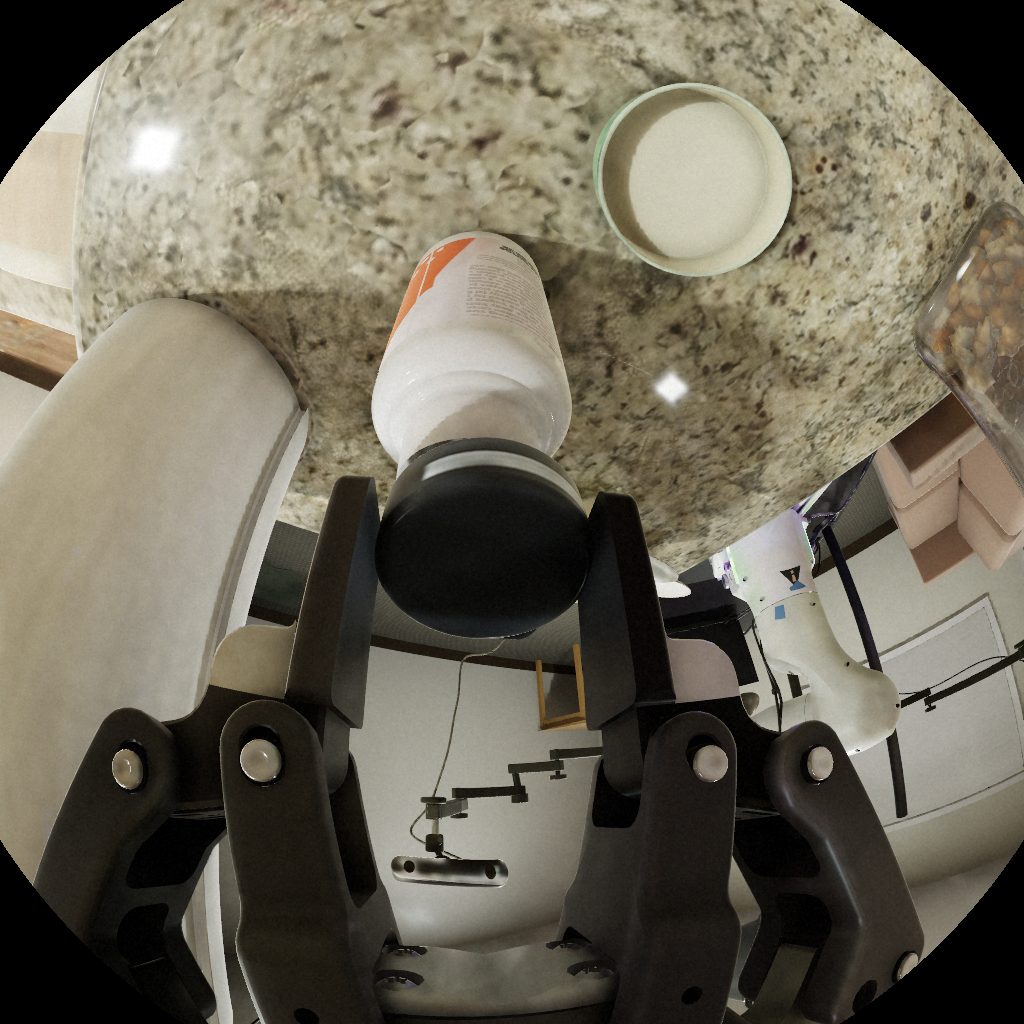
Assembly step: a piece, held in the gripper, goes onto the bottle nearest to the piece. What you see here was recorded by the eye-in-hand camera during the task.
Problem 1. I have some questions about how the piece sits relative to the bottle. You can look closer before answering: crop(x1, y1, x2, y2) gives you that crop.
crop(340, 390, 700, 750)
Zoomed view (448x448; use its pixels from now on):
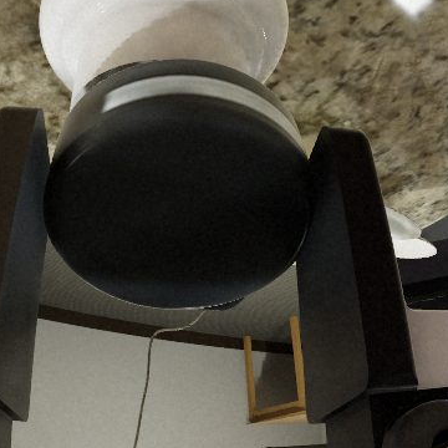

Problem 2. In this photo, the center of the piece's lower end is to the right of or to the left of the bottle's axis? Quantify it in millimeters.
right, 3 mm

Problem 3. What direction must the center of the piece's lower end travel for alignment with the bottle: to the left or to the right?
left

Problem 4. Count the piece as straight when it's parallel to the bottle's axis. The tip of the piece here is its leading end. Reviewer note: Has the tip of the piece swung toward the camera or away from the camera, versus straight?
The tip has swung 18° away from the camera.

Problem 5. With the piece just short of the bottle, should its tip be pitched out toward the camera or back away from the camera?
Out toward the camera

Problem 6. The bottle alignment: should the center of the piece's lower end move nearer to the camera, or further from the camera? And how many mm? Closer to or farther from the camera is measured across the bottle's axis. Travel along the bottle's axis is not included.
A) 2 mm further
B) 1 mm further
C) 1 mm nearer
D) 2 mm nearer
C

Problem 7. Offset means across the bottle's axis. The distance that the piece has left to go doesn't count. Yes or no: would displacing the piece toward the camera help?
Yes
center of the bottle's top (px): (161, 126)
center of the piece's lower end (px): (179, 169)
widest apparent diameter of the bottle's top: 184 px
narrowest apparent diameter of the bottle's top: 117 px
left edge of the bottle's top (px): (69, 126)
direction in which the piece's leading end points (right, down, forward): [-0.07, -0.59, 0.80]
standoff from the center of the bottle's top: 8 mm
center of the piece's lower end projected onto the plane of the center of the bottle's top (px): (178, 129)
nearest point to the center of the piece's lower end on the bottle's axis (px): (161, 167)
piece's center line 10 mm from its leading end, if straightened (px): (180, 224)
